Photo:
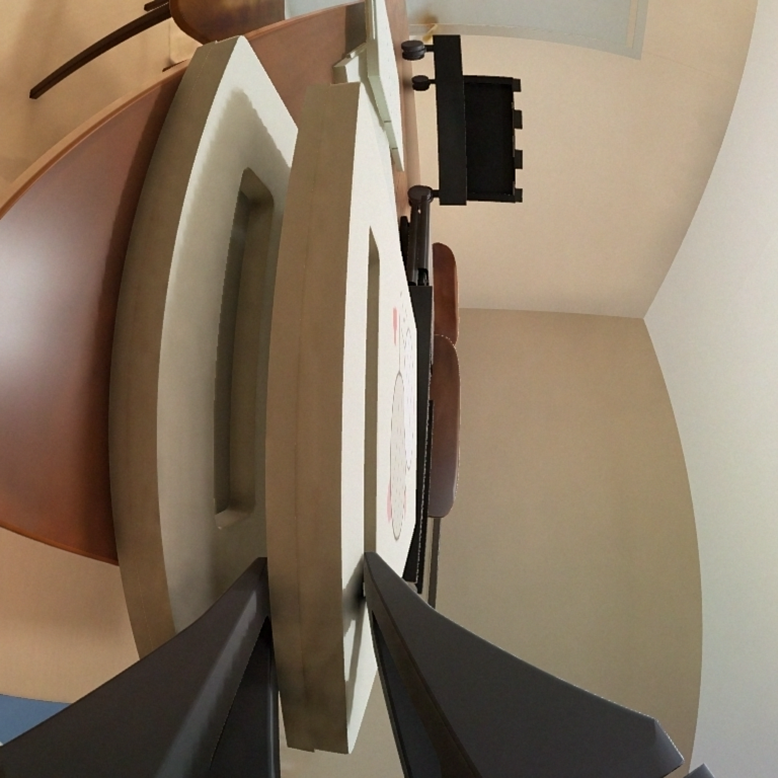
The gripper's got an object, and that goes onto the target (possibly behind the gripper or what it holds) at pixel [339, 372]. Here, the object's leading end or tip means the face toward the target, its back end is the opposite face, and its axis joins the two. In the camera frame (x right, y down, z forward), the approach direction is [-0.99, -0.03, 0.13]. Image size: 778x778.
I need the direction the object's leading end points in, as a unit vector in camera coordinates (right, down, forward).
[-0.99, 0.00, 0.12]
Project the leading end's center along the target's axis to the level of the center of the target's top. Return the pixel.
(342, 419)
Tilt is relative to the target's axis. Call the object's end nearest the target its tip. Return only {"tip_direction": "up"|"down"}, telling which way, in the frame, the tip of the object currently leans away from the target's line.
{"tip_direction": "down"}
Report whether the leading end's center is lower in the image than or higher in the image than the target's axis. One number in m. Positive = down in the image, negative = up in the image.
0.0252
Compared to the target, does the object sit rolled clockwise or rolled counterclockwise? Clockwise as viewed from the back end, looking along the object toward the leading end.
Clockwise
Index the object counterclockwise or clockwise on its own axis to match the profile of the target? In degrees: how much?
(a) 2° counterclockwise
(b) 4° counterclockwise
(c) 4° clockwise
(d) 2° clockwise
b
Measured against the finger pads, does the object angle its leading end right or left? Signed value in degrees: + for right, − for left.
-74
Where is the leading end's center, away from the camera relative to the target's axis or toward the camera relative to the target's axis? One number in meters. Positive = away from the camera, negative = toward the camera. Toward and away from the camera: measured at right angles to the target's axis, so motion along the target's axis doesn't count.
0.0089
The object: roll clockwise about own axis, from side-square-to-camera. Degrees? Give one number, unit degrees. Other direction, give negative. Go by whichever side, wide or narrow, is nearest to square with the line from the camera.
2
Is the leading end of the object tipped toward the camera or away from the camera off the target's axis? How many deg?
1° toward
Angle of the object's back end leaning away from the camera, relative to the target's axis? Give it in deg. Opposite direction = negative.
1
